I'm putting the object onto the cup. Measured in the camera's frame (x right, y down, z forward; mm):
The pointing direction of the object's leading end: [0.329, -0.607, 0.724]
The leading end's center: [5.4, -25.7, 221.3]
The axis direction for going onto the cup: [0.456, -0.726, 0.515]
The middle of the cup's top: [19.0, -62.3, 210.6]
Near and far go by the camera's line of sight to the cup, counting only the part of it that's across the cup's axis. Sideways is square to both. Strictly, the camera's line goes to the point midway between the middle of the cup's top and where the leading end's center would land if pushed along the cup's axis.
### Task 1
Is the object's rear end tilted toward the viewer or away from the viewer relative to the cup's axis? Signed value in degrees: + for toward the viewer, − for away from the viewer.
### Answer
16
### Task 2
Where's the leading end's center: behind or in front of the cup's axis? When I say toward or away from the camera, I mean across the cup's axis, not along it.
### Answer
Behind
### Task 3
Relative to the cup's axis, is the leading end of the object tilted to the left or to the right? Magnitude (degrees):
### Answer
Left, 1°
